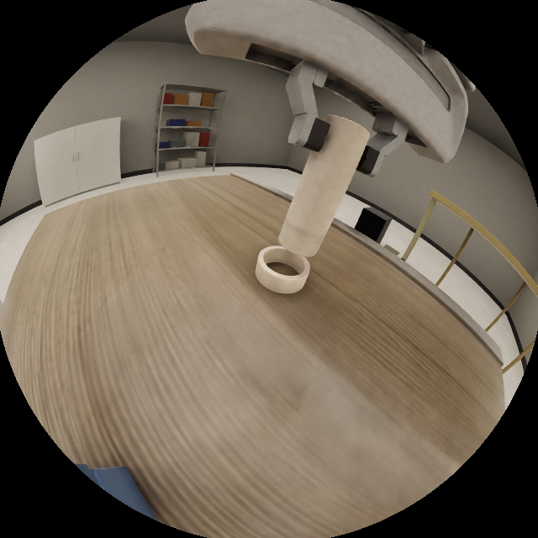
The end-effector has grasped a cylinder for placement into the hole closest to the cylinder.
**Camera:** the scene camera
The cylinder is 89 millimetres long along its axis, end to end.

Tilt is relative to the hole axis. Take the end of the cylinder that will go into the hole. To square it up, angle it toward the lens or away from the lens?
Away from the lens
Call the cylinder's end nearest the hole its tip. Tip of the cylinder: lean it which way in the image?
Right
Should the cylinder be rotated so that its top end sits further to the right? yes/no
no
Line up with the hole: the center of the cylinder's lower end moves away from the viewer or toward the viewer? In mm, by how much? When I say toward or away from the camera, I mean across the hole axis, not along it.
toward, 2 mm
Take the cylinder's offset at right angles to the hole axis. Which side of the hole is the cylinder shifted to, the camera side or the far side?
The far side, 2 mm.
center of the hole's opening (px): [284, 260]
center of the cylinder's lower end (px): [297, 245]
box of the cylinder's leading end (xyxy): [278, 234, 316, 257]
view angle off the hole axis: 56°
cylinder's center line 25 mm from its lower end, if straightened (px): [307, 213]
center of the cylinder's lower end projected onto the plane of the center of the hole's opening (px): [292, 261]
